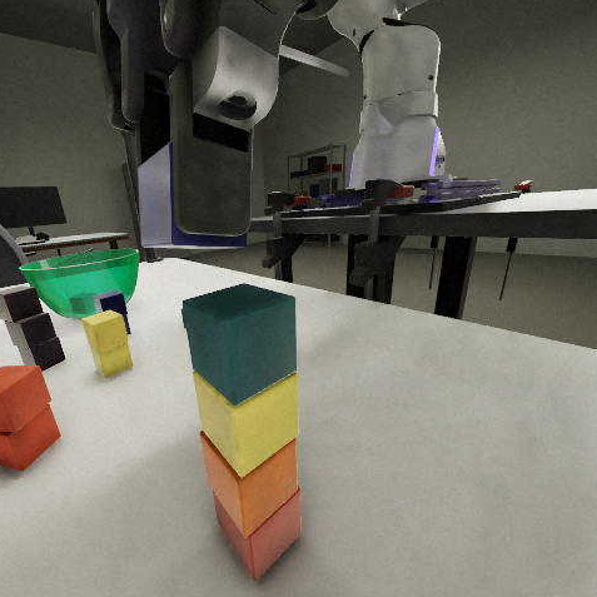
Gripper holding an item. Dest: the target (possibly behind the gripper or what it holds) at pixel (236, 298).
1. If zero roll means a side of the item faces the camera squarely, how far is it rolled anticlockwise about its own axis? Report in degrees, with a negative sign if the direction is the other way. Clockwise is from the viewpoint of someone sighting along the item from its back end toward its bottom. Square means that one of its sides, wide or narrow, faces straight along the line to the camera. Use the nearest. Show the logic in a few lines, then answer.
Across its bottom, its midline runs from (154, 246) to (224, 248)
Square to the camera, that would run from (152, 247) to (231, 248)
So it's rolled about 29° anticlockwise
Final answer: 29
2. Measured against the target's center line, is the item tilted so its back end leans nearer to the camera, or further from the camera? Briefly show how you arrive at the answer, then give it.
If it were straight, the item would be seen about 83° from end-on
It's seen about 92° from end-on
Its back end leans 92 - 83 = 9° further from the camera, so its bottom points nearer to the camera
Final answer: further
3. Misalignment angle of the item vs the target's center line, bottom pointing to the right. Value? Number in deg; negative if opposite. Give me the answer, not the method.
-6
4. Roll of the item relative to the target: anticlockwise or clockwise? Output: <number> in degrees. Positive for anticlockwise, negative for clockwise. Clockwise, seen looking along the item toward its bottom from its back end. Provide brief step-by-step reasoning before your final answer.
Across its bottom, its midline runs from (154, 246) to (224, 248)
Matched to the target, that would run from (154, 246) to (225, 248)
So it's rolled about 2° anticlockwise
Final answer: 2
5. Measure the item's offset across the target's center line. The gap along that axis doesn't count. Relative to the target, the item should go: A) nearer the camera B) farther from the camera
A
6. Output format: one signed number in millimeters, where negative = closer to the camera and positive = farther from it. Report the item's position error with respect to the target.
11.5
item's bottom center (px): (192, 247)
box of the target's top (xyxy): [180, 282, 297, 322]
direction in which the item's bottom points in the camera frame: [-0.01, 0.99, 0.15]
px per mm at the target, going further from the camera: 1.1
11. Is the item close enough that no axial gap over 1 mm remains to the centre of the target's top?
no
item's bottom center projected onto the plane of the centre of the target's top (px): (198, 291)
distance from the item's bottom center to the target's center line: 16.5 mm
